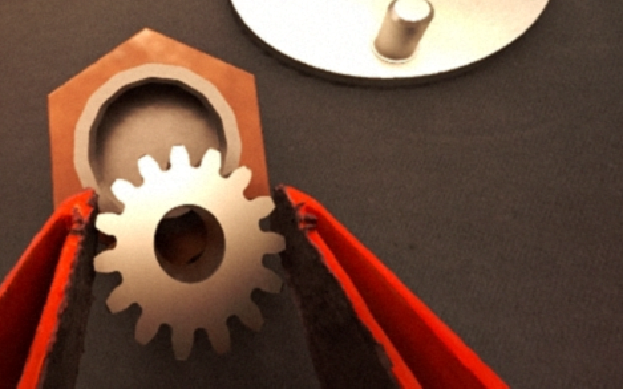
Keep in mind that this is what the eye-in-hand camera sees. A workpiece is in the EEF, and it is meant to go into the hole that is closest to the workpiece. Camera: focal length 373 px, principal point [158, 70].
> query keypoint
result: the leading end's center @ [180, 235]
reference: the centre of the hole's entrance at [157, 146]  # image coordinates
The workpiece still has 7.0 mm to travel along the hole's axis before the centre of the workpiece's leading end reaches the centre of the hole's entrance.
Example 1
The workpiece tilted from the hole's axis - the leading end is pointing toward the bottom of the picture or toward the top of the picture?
down
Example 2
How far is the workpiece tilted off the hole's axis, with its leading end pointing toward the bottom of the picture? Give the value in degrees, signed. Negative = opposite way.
13
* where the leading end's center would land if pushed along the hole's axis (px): [179, 228]
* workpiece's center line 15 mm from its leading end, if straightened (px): [185, 254]
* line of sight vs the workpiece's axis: 5 degrees
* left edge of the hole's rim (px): [87, 146]
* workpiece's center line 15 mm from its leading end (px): [185, 239]
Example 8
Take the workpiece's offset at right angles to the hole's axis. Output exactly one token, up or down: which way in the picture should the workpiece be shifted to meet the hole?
up
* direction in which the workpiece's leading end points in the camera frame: [-0.02, 0.35, 0.94]
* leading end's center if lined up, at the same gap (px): [157, 147]
